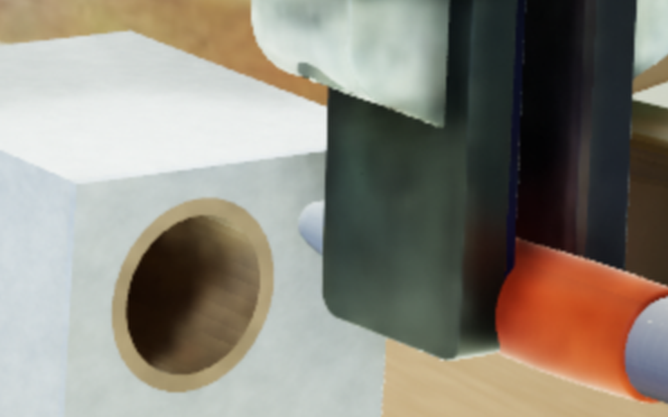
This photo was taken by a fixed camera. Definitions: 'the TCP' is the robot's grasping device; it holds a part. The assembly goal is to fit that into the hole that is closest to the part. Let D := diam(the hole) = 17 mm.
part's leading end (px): [312, 221]
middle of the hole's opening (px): [193, 295]
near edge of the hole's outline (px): [134, 270]
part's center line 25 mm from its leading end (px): [466, 276]
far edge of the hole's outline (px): [251, 319]
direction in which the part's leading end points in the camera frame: [-0.58, -0.20, 0.79]
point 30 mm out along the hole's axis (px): [374, 376]
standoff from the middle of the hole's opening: 5.0 mm
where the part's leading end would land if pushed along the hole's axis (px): [282, 209]
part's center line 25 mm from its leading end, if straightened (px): [465, 286]
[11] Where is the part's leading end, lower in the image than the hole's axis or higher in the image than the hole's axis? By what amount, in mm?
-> 11.7 mm higher
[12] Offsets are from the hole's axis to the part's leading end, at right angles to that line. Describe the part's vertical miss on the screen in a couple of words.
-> Too far up
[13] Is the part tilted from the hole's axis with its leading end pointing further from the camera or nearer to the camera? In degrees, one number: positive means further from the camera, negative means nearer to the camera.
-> 1
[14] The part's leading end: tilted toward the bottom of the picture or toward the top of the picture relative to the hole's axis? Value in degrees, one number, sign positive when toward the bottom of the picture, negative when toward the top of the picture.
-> 2
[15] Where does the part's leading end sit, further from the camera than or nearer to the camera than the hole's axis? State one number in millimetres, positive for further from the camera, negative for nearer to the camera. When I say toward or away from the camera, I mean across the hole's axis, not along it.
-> 6.4
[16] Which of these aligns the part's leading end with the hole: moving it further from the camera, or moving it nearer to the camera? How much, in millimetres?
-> 6.4 mm nearer
